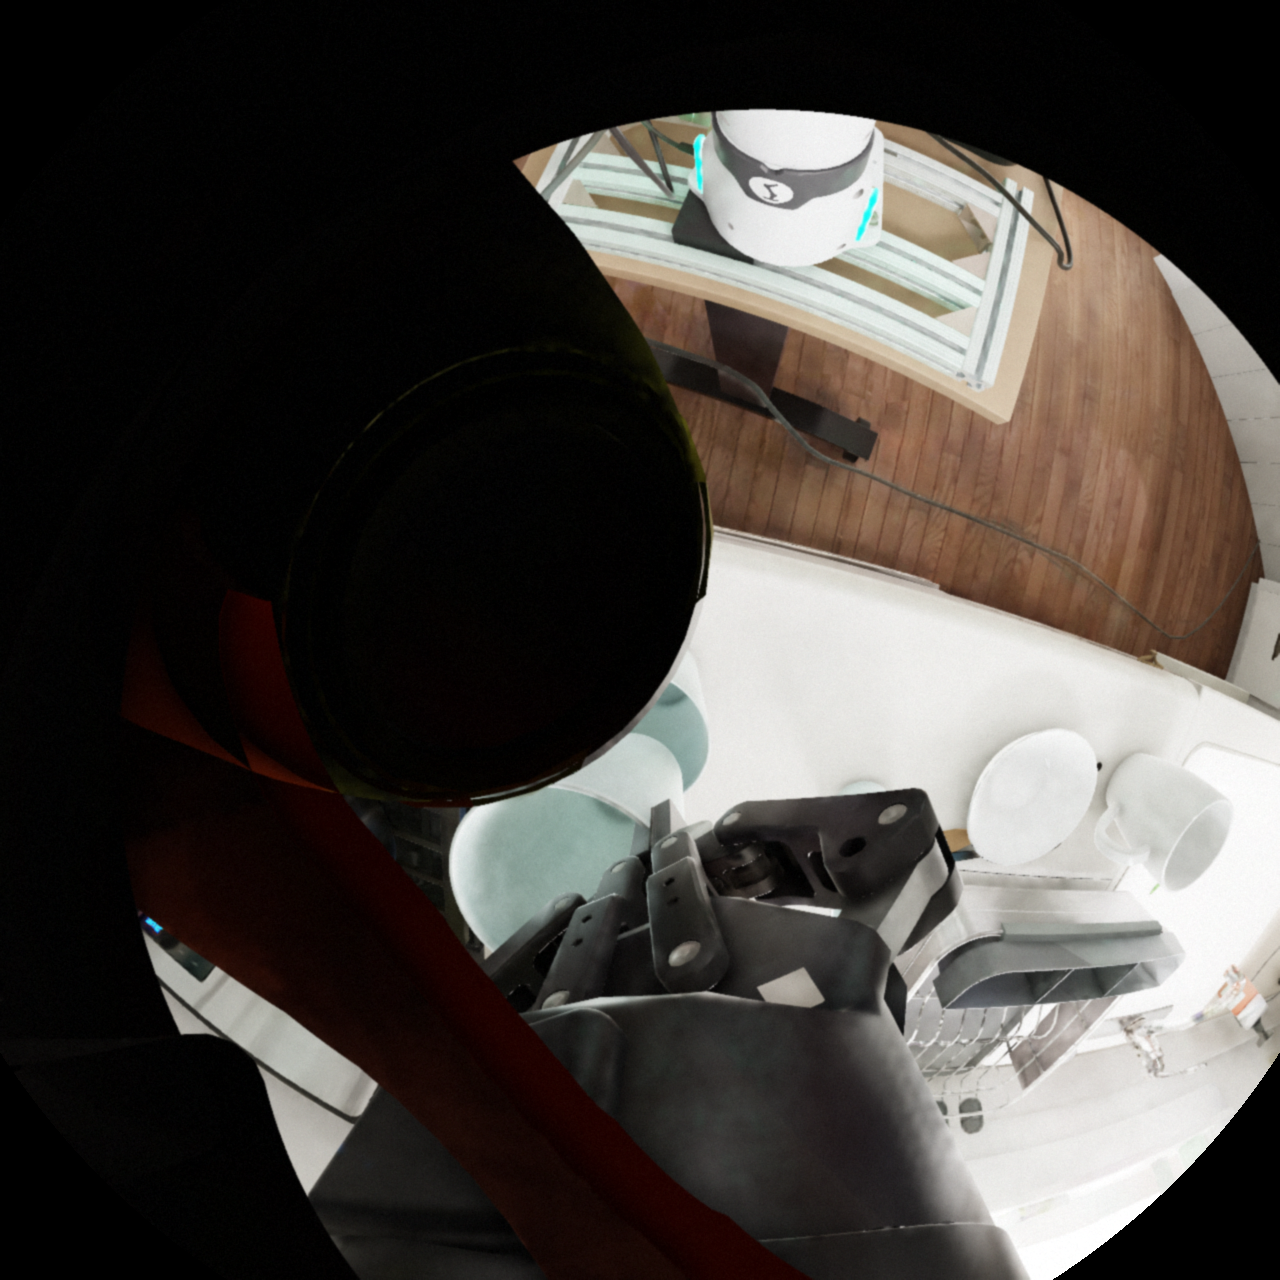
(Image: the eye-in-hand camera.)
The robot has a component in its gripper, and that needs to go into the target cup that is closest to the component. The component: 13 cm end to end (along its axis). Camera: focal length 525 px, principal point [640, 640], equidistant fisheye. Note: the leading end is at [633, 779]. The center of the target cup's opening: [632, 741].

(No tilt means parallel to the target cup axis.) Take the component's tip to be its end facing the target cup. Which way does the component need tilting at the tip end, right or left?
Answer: Left

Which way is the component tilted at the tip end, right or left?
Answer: Right

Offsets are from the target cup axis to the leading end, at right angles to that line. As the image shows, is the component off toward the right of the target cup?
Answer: Yes

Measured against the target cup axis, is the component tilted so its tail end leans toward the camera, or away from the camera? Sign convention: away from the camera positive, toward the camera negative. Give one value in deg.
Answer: -9

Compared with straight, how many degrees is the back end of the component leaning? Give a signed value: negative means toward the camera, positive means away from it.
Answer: -9°

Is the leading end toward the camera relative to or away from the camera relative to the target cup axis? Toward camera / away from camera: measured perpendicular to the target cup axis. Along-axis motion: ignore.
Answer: away

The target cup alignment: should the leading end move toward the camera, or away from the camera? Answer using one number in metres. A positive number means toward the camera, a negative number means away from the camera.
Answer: 0.0183

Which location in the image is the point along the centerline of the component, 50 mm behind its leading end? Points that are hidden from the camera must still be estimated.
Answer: [613, 813]

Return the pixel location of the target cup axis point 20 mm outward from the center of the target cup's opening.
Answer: [625, 757]

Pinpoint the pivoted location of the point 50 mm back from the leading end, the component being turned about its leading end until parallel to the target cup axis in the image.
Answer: [615, 828]

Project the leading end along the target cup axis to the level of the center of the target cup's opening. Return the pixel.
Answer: [636, 772]
